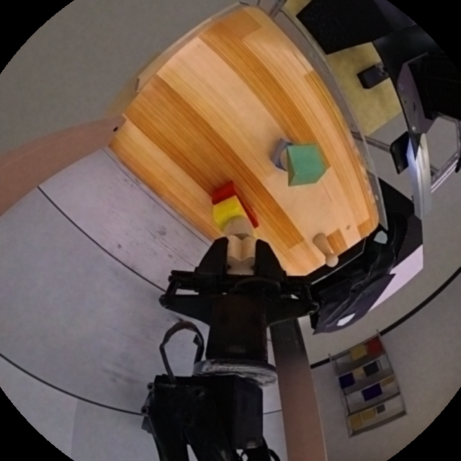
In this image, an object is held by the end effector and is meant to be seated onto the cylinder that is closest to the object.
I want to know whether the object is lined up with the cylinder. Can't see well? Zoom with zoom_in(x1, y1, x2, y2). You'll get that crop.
zoom_in(190, 190, 290, 290)
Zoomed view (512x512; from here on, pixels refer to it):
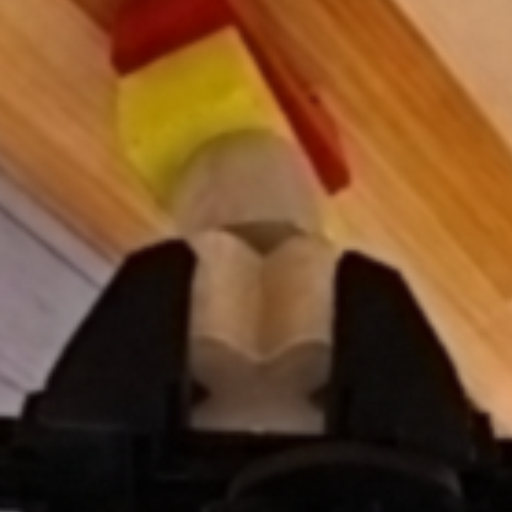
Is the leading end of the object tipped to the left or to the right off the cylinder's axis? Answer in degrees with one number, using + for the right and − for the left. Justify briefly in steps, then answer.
Leading end at [262, 290]
20 mm back along its center line: [259, 373]
If it were straight, that would be at [274, 372]
The difference has a component of 15.1 px to the left
At about 6.28 px/mm, that's 15.1 / 6.28 = 2.4 mm
Its rear end leans asin(2.4 / 20) = 7° that way, so its leading end points to the right
Final answer: +7
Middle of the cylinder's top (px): [258, 282]
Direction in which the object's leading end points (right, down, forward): [0.07, -0.60, 0.80]
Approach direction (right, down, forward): [-0.05, -0.59, 0.81]
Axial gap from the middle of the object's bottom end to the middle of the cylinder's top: 4.1 mm
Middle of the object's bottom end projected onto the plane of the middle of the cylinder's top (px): [260, 275]
